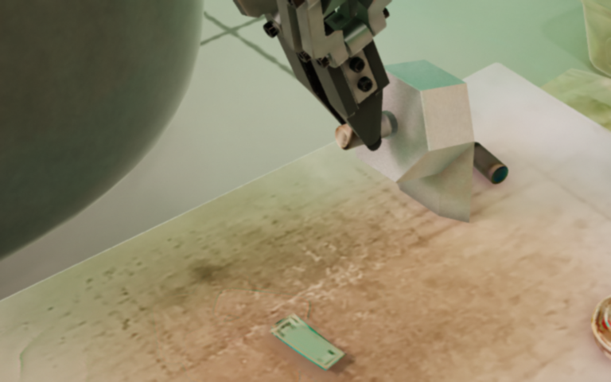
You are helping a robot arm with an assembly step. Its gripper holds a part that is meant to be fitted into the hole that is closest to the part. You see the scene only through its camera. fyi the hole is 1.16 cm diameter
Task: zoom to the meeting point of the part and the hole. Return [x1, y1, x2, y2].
[320, 40, 460, 180]
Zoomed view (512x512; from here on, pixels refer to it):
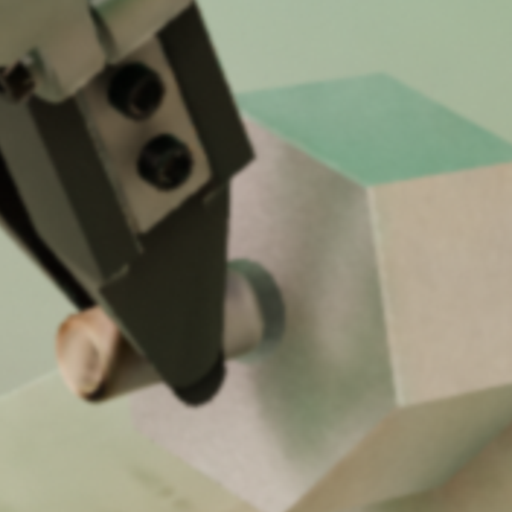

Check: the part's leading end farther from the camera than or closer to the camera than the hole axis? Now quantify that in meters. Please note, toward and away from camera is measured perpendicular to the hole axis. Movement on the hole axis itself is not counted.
closer, 0.0049 m

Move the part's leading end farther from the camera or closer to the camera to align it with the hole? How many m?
farther, 0.0049 m

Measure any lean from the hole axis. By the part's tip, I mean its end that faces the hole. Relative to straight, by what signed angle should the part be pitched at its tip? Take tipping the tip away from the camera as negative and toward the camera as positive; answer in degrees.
-10°

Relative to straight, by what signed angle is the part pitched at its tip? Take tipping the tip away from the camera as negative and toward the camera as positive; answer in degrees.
+10°

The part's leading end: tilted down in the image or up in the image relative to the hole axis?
up

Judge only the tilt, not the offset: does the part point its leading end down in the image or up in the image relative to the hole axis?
up

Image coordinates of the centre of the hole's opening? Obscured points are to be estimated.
(245, 311)

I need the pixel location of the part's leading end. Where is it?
(236, 310)

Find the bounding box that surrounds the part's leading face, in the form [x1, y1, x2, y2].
[208, 266, 265, 354]

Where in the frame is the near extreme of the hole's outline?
(284, 304)

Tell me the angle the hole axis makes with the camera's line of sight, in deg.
44°

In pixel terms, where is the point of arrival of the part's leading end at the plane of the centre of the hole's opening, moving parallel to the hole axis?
(278, 302)
